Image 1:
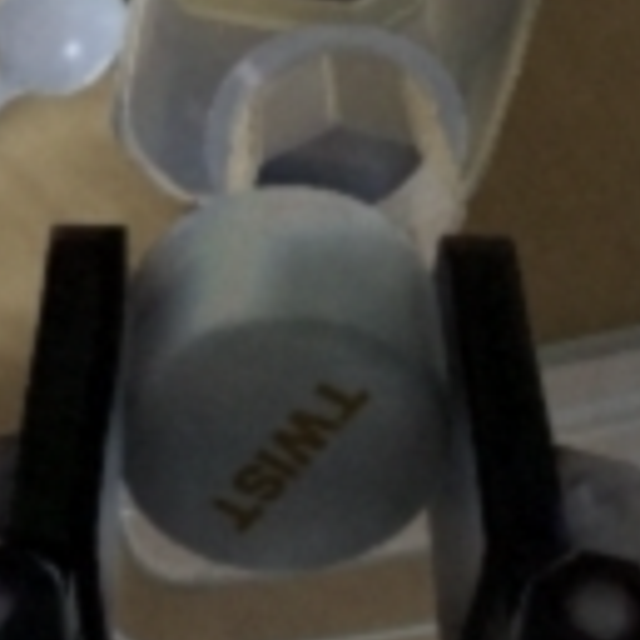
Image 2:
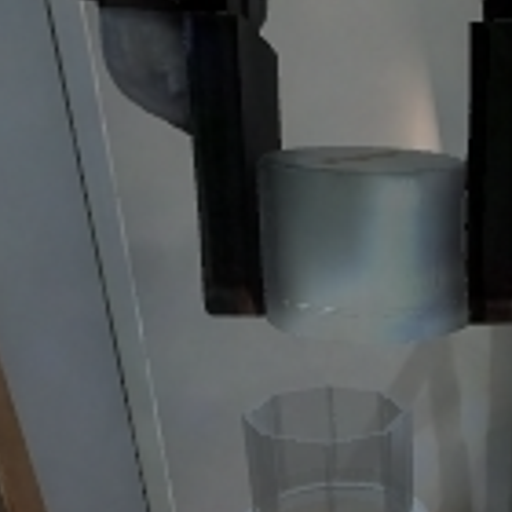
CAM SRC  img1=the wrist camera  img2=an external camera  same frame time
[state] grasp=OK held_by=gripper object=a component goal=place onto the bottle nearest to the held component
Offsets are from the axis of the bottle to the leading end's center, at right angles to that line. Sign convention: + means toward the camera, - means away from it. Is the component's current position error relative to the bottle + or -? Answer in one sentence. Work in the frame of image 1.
The error is -.
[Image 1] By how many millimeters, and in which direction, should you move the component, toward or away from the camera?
2.5 mm toward the camera
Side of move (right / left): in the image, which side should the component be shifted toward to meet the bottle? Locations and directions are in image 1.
Right
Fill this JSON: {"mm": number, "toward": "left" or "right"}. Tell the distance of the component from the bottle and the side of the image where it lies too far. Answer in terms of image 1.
{"mm": 7.5, "toward": "left"}
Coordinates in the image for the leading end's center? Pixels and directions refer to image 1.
(279, 324)
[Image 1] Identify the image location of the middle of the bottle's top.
(345, 225)
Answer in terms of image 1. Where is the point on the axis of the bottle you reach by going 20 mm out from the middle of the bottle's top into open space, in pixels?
(356, 325)
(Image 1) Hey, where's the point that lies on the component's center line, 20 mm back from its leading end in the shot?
(282, 446)
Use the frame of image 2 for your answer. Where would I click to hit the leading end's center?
(372, 312)
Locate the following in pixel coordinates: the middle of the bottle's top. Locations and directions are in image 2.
(328, 411)
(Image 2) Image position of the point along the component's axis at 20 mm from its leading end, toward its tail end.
(367, 170)
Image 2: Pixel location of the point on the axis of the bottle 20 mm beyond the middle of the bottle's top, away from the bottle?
(319, 282)
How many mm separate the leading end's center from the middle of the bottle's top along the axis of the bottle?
15.0 mm
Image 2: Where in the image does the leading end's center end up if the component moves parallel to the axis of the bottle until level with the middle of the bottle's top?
(376, 405)
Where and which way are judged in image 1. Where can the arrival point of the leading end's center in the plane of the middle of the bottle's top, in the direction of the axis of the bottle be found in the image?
(278, 250)
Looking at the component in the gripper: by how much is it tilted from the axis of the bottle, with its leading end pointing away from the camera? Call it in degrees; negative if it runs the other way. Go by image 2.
1
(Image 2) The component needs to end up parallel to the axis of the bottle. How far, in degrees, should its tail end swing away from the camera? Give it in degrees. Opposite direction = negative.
1
